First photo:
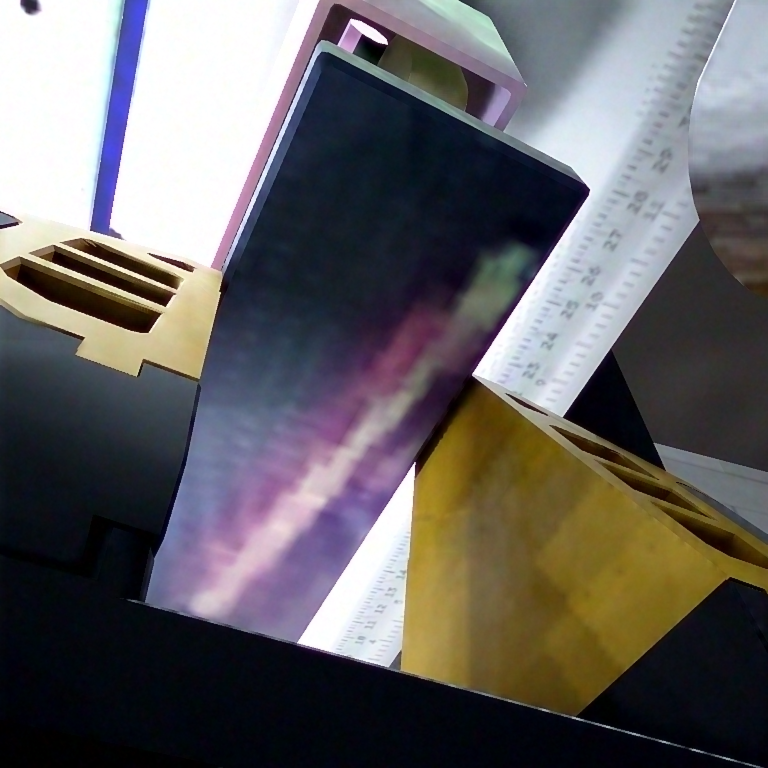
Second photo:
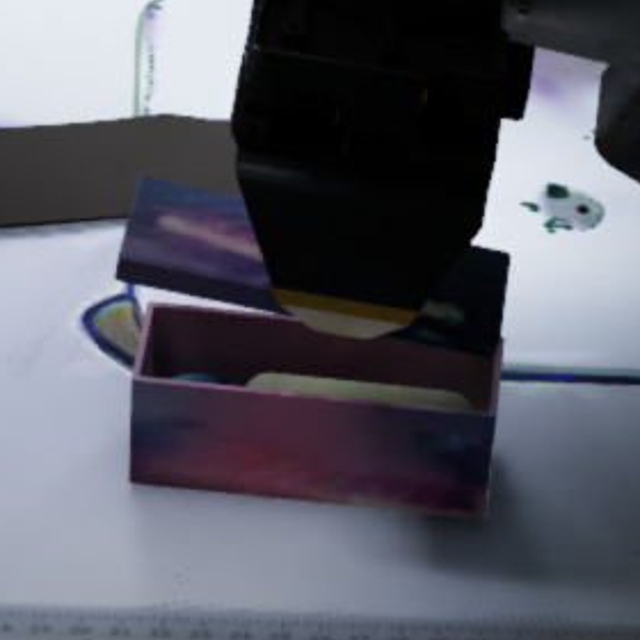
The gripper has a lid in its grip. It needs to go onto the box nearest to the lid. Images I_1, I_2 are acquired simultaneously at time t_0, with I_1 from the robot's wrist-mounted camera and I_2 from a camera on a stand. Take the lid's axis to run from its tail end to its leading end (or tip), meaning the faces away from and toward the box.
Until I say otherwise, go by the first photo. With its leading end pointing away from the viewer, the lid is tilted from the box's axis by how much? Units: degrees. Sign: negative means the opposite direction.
7
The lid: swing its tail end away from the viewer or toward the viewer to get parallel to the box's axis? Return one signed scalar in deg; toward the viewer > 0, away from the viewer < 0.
-7
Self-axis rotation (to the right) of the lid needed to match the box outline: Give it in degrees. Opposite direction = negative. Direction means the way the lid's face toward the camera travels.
-1
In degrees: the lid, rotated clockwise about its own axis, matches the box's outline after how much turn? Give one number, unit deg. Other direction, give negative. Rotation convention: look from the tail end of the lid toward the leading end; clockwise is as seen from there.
-1
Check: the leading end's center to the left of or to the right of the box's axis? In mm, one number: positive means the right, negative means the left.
0
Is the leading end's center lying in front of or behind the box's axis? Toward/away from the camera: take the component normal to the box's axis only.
behind
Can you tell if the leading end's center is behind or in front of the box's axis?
behind
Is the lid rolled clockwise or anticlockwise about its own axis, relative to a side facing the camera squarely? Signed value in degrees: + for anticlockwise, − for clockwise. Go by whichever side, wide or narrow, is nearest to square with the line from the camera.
-22
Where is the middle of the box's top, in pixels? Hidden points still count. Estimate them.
(305, 291)
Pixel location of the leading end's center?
(298, 405)
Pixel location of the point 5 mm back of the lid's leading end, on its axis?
(297, 424)
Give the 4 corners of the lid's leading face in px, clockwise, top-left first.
(320, 36), (577, 170), (285, 632), (89, 580)
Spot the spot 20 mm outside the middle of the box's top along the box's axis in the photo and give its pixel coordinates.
(302, 362)
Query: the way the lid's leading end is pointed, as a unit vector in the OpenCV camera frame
[-0.07, -0.55, 0.83]
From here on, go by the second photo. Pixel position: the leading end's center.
(313, 277)
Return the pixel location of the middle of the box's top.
(319, 358)
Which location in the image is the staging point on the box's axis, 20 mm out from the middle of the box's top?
(322, 298)
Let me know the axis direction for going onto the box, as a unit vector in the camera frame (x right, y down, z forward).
[-0.08, 0.76, 0.64]
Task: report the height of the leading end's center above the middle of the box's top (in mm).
27
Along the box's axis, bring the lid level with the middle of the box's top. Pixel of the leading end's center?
(308, 359)
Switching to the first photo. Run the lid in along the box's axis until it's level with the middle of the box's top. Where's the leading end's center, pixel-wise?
(303, 304)
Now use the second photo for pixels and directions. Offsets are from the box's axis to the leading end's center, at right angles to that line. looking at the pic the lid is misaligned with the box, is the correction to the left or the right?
to the right
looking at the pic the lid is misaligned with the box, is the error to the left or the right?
to the left
